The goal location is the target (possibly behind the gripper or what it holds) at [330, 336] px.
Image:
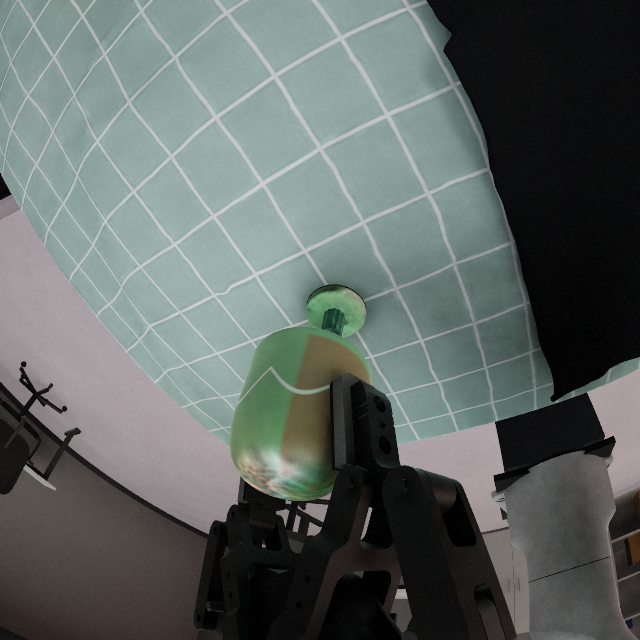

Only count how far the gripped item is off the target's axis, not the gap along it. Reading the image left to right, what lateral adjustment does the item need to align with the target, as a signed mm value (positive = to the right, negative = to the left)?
+5.6 mm
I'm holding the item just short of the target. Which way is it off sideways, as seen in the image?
Left.
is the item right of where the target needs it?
no
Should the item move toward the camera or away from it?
away
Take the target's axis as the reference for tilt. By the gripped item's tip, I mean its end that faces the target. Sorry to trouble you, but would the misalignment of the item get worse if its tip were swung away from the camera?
Yes
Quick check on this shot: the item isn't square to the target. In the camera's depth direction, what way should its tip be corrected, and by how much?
Toward the camera, 3°
